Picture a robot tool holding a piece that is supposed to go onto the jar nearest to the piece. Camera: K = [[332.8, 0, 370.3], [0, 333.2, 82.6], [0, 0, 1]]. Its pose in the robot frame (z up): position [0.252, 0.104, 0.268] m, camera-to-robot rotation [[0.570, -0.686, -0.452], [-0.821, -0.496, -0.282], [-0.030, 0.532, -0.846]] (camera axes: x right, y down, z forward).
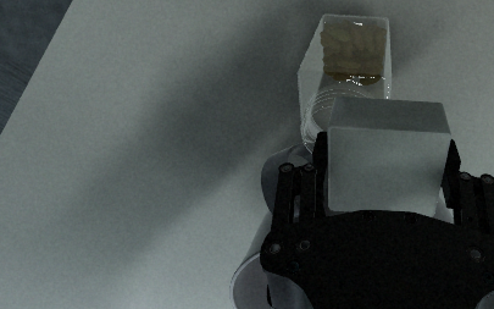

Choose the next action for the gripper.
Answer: Swing the piece's tail end 3° away from the camera, pivoting on its leading end. Move the piece 26 mm left and 2 mm away from the camera. Then push it straight on.
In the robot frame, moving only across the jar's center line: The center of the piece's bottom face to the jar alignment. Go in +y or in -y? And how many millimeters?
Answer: 21 mm +y
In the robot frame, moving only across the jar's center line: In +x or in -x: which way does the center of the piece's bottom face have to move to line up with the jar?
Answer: -x
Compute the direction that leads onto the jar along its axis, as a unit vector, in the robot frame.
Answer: [0.00, 0.00, -1.00]
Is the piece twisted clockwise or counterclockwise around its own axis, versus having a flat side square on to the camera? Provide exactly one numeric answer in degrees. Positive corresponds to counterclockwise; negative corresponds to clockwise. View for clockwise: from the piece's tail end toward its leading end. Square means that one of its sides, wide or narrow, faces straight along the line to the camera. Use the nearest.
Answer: -4
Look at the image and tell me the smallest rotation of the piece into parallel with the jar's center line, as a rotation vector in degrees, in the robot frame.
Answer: [2, -2, 0]
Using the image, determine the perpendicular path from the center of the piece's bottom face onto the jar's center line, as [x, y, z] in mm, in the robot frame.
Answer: [-15.2, 21.0, 0.0]
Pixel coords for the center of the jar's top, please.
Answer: (340, 136)
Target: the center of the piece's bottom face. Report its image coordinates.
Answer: (385, 142)
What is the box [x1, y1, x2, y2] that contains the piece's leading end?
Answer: [334, 95, 444, 181]
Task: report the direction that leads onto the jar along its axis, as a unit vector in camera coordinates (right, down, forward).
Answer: [0.03, -0.53, 0.85]
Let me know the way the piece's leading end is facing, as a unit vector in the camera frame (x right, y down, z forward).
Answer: [0.03, -0.49, 0.87]
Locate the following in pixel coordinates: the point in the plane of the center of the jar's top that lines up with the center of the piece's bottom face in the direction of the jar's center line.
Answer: (385, 136)
